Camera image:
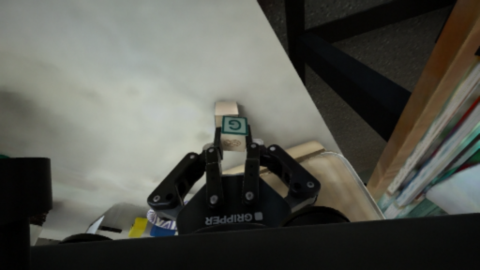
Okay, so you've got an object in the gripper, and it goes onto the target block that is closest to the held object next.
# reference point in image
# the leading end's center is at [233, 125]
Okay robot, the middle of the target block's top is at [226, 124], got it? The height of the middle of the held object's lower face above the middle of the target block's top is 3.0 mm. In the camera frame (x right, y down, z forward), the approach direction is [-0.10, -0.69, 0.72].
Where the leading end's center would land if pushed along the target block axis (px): [233, 123]
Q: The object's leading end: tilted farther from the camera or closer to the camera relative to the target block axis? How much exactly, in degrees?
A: Closer, 2.8°
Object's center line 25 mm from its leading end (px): [233, 140]
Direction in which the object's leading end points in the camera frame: [-0.02, -0.72, 0.69]
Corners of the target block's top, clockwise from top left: [214, 115], [239, 114], [238, 132], [215, 133]
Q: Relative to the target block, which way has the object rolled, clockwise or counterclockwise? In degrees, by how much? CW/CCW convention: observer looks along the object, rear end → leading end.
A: Clockwise, 4.6°
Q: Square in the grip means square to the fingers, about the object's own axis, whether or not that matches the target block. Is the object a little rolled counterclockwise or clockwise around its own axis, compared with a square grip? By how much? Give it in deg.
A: Clockwise, 11.9°
